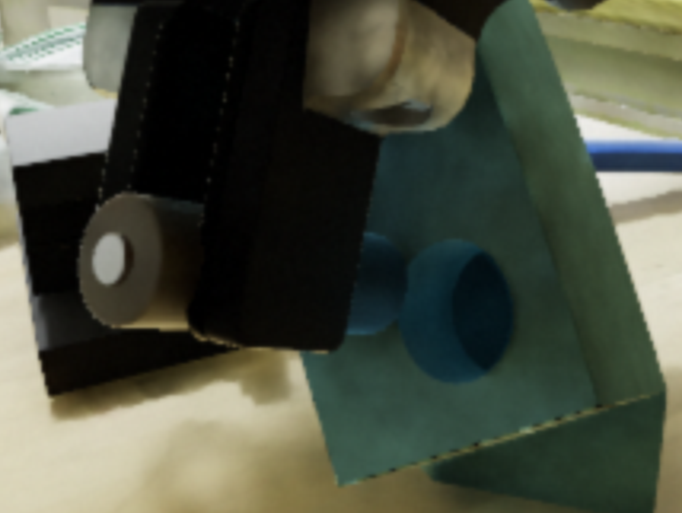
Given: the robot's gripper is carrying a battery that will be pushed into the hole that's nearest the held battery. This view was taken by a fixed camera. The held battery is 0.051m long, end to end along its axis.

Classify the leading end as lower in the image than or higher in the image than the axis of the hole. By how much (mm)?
3.9 mm higher
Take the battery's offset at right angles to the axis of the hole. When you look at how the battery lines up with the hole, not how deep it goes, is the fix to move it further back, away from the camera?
No
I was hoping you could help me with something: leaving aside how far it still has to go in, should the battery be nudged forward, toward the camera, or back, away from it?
forward
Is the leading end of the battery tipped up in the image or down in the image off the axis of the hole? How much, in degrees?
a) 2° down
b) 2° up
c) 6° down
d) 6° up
c
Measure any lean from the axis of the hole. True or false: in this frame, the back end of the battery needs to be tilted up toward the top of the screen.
False
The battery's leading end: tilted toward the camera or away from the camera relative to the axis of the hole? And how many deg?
1° away
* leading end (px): (372, 284)
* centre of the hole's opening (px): (453, 311)
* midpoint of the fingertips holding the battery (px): (216, 327)
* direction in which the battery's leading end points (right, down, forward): [0.61, -0.04, 0.79]
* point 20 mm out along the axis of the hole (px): (370, 314)
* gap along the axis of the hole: 0.5 mm
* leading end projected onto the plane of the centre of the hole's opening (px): (374, 284)
